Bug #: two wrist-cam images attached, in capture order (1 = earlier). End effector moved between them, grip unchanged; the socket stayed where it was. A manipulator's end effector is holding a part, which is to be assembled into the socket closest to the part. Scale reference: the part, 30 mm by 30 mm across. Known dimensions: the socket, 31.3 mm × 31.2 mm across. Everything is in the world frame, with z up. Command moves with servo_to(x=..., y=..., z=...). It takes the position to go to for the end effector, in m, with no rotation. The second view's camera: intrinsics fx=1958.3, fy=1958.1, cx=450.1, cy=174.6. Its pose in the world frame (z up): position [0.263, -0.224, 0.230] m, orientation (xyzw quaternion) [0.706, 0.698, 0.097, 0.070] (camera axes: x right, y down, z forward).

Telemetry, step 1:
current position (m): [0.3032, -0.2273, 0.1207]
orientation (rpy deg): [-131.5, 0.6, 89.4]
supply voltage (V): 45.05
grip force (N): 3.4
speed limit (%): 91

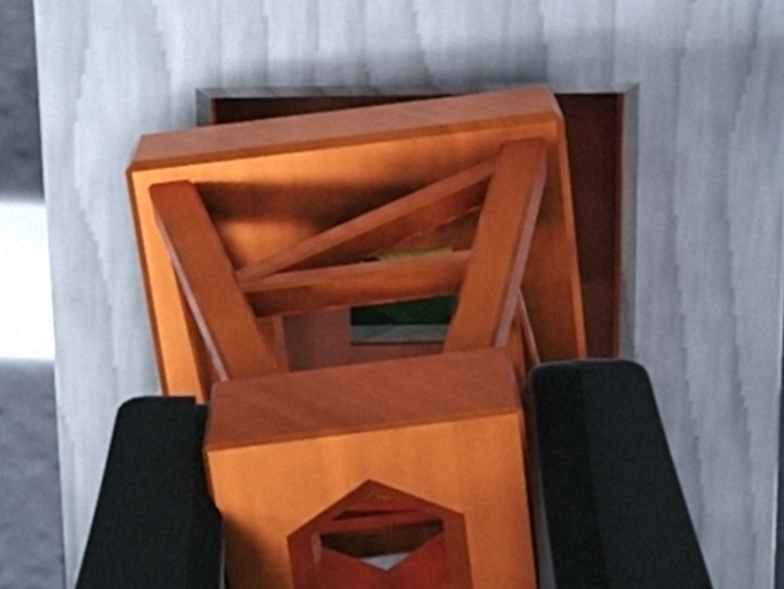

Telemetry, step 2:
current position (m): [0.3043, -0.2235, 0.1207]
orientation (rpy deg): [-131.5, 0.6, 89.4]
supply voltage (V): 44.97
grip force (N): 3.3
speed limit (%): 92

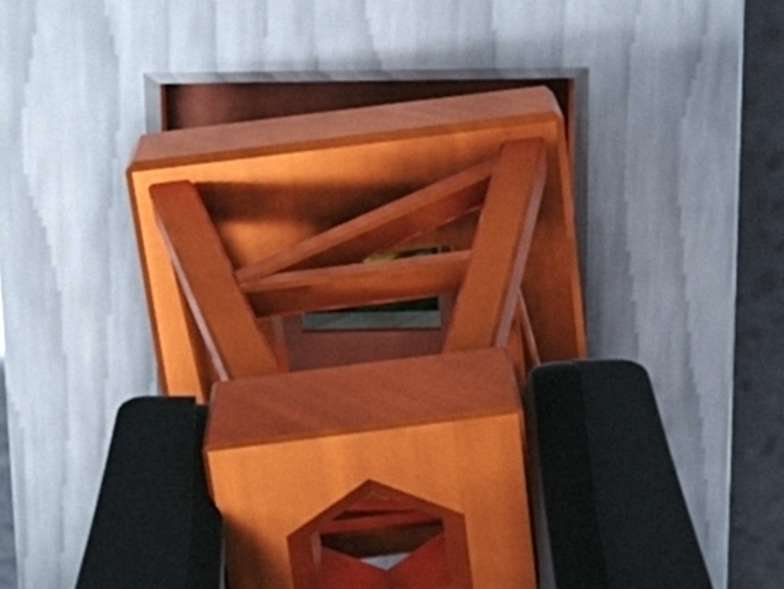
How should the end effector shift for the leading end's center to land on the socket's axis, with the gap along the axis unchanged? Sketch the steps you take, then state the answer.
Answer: Now at [0.3043, -0.2235, 0.1207]
Move by [-0.0001, 0.0002, 0.0000]
x: 0.3043 - 0.0001 = 0.3042
y: -0.2235 + 0.0002 = -0.2233
z: 0.1207 + 0.0000 = 0.1207
So: servo_to(x=0.3042, y=-0.2233, z=0.1207)
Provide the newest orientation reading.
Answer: [-131.5, 0.6, 89.4]
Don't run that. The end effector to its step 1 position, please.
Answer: servo_to(x=0.3032, y=-0.2273, z=0.1207)
